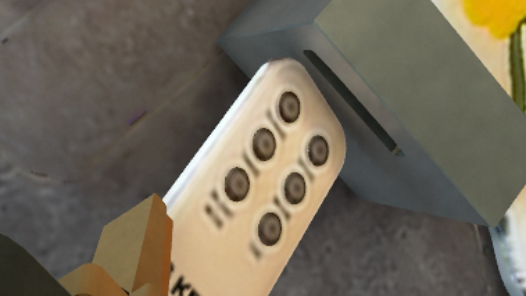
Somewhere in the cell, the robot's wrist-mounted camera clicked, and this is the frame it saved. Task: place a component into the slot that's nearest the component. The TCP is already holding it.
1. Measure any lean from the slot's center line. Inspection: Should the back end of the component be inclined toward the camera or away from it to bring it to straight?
The back end should be inclined 16.1° away from the camera.
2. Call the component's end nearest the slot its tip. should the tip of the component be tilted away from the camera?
no
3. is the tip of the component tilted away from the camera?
yes
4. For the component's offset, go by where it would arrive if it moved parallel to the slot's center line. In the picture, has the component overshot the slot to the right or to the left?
It has overshot to the left.
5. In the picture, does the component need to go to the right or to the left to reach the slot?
It needs to go to the right.
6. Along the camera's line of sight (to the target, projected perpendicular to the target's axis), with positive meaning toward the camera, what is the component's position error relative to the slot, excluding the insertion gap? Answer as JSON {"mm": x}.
{"mm": -8.9}
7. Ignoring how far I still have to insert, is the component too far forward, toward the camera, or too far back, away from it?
It's too far back.
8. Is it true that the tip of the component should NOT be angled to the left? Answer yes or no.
yes
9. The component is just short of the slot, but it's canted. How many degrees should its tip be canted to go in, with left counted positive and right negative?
-6.4°
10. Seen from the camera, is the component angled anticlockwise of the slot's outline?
No
